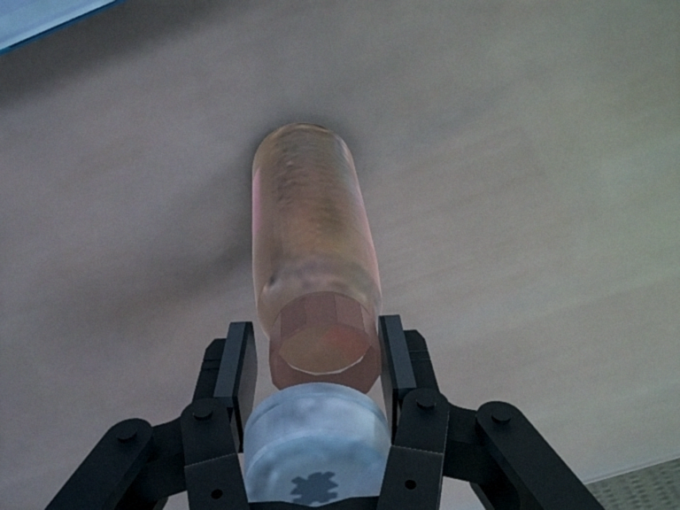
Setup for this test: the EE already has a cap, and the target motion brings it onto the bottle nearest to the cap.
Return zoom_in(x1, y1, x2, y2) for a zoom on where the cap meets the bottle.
zoom_in(150, 230, 430, 510)
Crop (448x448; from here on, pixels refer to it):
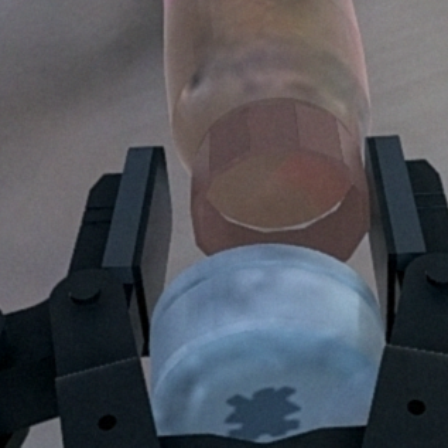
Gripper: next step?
Move the cap 4 mm to the right and 7 mm nearer to the camera. Then slide it straight on.
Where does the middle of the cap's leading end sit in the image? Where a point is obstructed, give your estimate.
(266, 329)
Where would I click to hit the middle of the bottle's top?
(281, 219)
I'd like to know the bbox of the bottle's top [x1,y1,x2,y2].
[189, 146, 370, 285]
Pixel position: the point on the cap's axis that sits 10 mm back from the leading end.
(268, 375)
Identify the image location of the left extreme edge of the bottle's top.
(189, 224)
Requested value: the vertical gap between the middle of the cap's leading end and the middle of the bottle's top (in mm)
21 mm
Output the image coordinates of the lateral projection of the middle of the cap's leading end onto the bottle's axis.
(286, 298)
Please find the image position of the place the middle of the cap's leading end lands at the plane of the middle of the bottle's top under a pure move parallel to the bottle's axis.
(263, 248)
